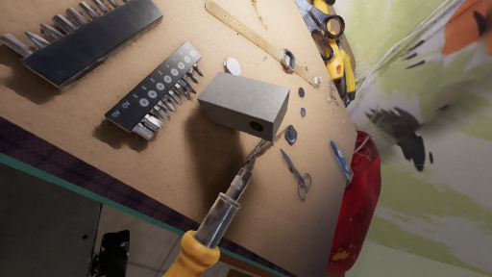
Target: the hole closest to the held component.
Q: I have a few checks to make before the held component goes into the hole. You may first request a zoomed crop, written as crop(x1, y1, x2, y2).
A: crop(190, 90, 310, 210)
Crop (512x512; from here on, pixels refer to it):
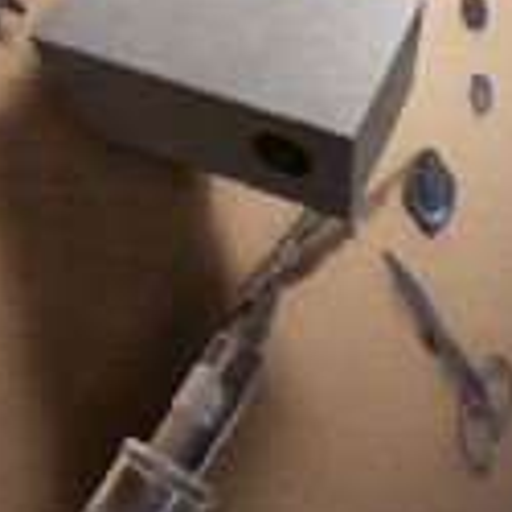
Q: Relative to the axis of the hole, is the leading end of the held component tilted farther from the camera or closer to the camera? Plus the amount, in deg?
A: 7° closer
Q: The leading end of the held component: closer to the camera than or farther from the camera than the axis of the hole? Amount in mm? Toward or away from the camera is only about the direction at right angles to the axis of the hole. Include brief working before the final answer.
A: Leading end at [281, 281], hole at [281, 155]
Gap along the axis ≈ 14.8 mm
Pushed straight in, it lands at [312, 219]
Its miss has a component of 42.1 px farther from the camera
Scale that way ≈ 2.5 px/mm
Offset = 42.1 / 2.5 = 16.8 mm
Answer: 16.8 mm farther
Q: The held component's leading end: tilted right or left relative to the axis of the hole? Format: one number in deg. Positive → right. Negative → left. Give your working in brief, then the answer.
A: Leading end at [281, 281]
30 mm back along its center line: [197, 421]
If it were straight, that would be at [209, 427]
The difference has a component of 12.4 px left
At about 5.71 px/mm, that's 12.4 / 5.71 = 2.2 mm
Its back end leans asin(2.2 / 30) = 4° that way, so its leading end points right
Answer: 4
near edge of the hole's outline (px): [288, 139]
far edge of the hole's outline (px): [275, 170]
